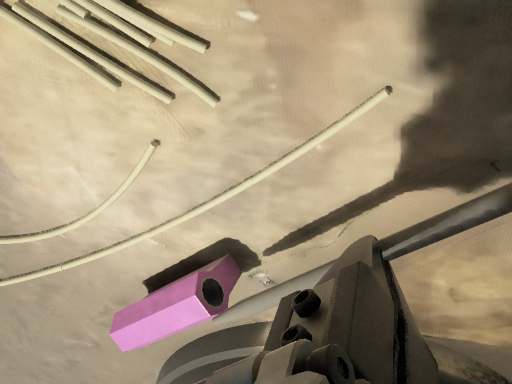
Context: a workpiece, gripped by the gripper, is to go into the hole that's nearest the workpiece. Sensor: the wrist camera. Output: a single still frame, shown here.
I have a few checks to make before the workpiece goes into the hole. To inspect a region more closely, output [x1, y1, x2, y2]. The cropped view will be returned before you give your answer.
[130, 214, 300, 384]
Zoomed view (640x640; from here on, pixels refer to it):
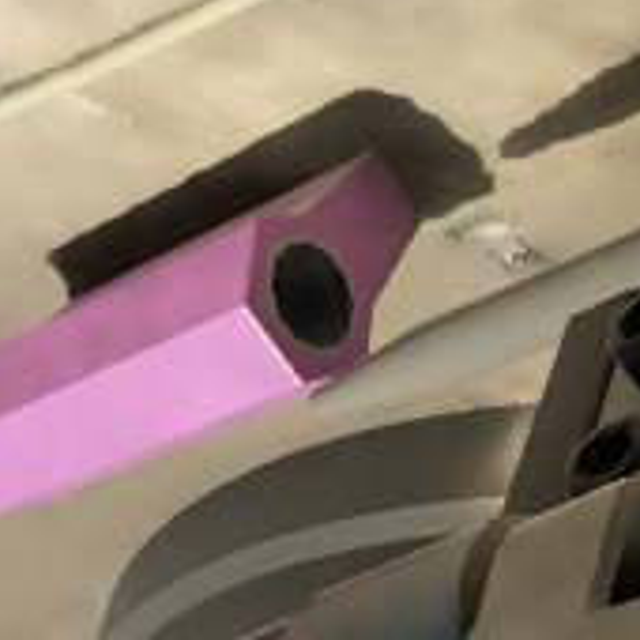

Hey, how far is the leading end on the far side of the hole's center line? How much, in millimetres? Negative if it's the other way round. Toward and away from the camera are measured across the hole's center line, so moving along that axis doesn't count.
-5.4

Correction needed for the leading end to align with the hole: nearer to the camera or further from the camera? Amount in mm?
Further, 5.4 mm

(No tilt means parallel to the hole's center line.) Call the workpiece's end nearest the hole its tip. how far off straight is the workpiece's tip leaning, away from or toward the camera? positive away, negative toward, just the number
+2°

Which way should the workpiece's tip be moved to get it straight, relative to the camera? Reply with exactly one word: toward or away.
toward
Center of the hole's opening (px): [312, 294]
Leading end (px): [319, 403]
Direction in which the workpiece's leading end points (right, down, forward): [-0.71, 0.43, 0.56]
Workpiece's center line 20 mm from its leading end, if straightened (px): [484, 336]
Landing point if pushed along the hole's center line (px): [312, 406]
